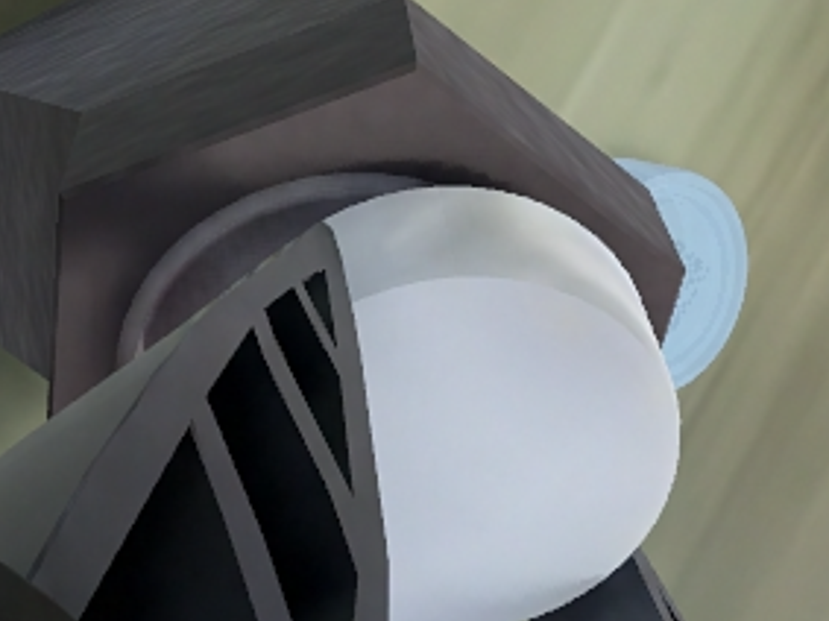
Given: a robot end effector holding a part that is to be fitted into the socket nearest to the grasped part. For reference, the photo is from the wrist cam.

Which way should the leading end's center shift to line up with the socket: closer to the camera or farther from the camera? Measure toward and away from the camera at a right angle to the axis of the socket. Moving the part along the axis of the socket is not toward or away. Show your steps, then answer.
Leading end at (438, 374), socket at (356, 387)
Gap along the axis ≈ 4.5 mm
Pushed straight in, it lands at (433, 342)
Its miss has a component of 36.2 px closer to the camera
Scale that way ≈ 10.49 px/mm
Offset = 36.2 / 10.49 = 3.5 mm
So: Farther
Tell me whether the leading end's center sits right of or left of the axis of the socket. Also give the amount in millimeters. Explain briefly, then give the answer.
Leading end at (438, 374), socket at (356, 387)
Gap along the axis ≈ 4.5 mm
Pushed straight in, it lands at (433, 342)
Its miss has a component of 81.9 px right
Scale that way ≈ 12.61 px/mm
Offset = 81.9 / 12.61 = 6.5 mm
So: Right, 6.5 mm
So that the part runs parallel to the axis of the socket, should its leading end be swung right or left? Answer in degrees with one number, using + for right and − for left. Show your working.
Leading end at (438, 374)
10 mm back along its center line: (453, 454)
If it were straight, that would be at (451, 453)
The difference has a component of 2.2 px right
At about 14.19 px/mm, that's 2.2 / 14.19 = 0.2 mm
Its tail end leans asin(0.2 / 10) = 1° that way, so its leading end points left
So: +1
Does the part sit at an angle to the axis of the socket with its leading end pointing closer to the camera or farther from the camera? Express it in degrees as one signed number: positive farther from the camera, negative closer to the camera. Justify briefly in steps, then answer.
If it were straight, the part would be seen about 34° from end-on
It's seen about 35° from end-on
Its tail end leans 35 - 34 = 1° farther from the camera, so its leading end points closer to the camera
So: -1
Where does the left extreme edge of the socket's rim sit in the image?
(138, 412)
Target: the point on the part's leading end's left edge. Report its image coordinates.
(226, 400)
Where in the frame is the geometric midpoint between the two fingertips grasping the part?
(452, 382)
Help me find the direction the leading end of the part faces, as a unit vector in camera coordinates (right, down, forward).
[-0.10, -0.56, 0.82]
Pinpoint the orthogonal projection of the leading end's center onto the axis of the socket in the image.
(358, 420)
